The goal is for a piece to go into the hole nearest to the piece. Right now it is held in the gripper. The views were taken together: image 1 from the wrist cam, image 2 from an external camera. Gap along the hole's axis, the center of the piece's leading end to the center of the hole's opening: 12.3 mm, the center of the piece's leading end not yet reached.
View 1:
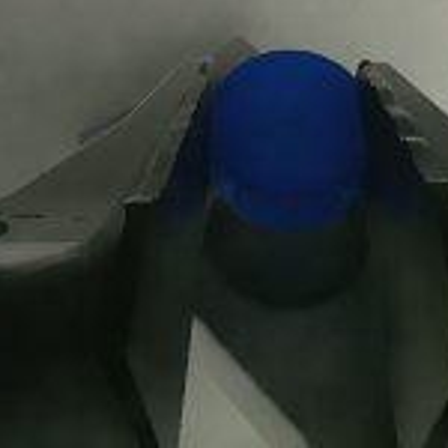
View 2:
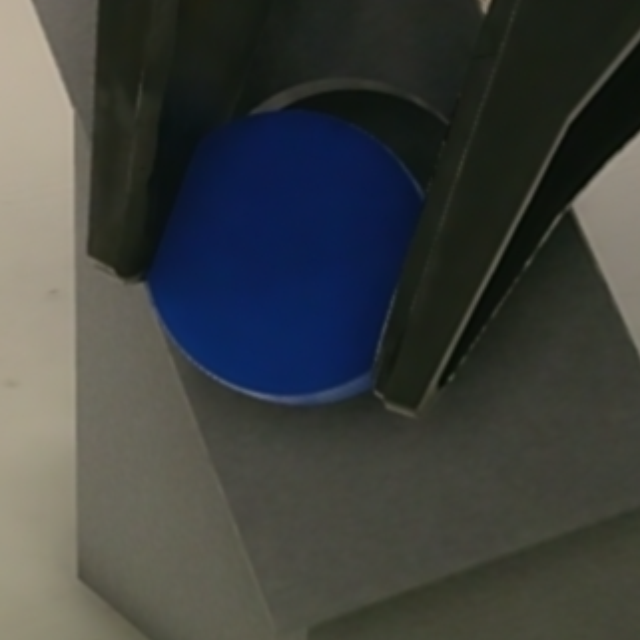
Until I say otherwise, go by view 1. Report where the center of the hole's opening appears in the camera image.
(287, 217)

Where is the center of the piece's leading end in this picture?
(288, 150)

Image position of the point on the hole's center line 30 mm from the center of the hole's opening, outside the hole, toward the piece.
(289, 128)

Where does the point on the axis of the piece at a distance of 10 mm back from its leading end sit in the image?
(289, 120)

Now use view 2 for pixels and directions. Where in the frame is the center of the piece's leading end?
(300, 263)

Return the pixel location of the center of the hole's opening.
(341, 219)

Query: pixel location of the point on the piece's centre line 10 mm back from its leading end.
(286, 252)

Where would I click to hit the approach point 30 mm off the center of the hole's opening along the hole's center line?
(300, 185)

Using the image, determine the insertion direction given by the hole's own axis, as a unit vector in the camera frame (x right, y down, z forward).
[0.31, 0.19, 0.93]

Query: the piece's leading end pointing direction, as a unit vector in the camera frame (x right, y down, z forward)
[0.31, 0.21, 0.93]

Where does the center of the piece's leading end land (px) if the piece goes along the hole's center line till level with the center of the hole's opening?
(317, 273)

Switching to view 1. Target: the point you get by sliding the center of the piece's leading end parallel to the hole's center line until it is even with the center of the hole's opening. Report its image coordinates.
(288, 185)

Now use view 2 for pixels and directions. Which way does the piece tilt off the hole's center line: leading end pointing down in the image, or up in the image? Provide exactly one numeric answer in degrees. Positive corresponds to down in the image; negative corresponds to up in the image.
1

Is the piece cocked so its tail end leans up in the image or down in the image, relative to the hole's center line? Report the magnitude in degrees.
1° up

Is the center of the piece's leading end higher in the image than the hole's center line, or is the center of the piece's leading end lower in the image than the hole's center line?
Lower

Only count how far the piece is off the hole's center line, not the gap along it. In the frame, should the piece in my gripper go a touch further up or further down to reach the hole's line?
up

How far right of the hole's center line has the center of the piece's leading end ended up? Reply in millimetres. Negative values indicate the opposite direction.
-3.0

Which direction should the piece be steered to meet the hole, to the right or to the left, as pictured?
It should be steered to the right.
